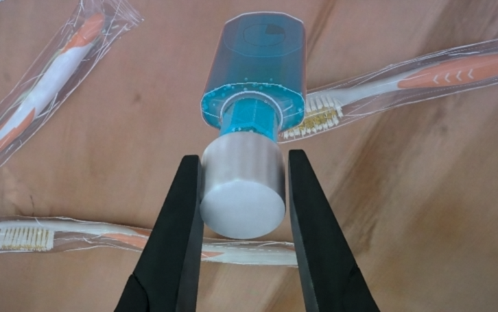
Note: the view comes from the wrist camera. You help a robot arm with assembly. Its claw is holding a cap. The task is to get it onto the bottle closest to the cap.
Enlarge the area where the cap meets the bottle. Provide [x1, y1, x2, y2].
[140, 70, 330, 260]
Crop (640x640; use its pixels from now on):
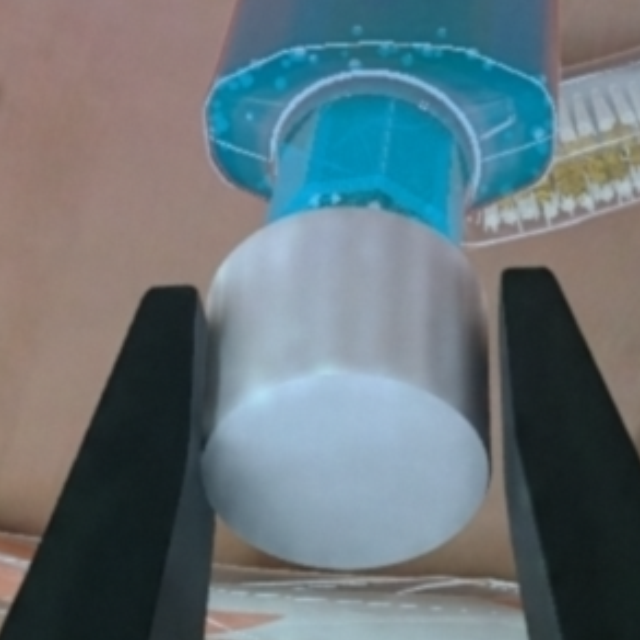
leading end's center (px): [347, 313]
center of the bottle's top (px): [361, 257]
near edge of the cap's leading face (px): [365, 204]
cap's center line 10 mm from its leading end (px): [346, 400]
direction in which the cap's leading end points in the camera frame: [0.00, -0.67, 0.74]
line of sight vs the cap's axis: 43 degrees
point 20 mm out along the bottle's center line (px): [340, 397]
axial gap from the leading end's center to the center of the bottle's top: 14.7 mm
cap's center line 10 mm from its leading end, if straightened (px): [335, 389]
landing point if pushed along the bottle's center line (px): [363, 214]
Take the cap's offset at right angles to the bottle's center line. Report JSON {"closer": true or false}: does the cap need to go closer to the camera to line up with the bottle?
{"closer": false}
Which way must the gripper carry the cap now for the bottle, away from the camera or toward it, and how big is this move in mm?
Away from the camera, 4.6 mm.
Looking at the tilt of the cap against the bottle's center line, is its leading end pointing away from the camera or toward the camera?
toward
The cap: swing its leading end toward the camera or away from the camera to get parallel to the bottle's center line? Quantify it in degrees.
6 degrees away
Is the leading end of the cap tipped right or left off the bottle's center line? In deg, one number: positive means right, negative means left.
-5
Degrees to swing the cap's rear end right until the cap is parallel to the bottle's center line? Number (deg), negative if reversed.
-5
